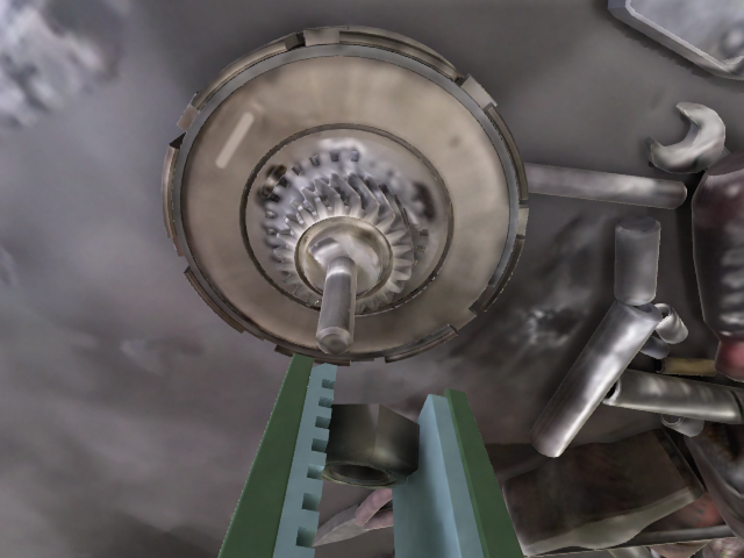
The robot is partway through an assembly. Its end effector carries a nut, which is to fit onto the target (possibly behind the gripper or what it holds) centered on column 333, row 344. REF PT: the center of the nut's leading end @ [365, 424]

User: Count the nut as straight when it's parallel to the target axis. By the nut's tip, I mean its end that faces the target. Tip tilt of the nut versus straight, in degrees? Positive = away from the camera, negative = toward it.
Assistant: -17°
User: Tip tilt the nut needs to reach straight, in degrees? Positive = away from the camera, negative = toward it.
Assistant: +17°
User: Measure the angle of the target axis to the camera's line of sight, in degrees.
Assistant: 43
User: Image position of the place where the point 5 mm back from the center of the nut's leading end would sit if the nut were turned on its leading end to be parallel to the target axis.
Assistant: [364, 449]
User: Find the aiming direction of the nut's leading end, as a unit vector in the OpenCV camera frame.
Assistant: [0.12, -0.76, 0.64]
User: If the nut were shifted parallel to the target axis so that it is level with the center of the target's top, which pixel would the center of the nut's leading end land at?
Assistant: [367, 319]
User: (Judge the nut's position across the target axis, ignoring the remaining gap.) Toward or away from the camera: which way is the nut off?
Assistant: Toward the camera
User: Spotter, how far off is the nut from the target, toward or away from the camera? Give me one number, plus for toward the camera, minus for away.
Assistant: +8.6 mm
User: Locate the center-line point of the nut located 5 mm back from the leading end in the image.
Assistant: [361, 453]
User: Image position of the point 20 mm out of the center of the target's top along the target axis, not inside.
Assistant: [326, 411]
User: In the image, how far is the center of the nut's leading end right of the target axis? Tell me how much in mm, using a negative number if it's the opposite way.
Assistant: 7.5
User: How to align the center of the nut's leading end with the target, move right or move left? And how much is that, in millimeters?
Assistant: 7.5 mm left
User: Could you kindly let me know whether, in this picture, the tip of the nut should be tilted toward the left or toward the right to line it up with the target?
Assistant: The tip should be tilted toward the left.
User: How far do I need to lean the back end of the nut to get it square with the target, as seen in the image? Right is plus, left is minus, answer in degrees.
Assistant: 5°
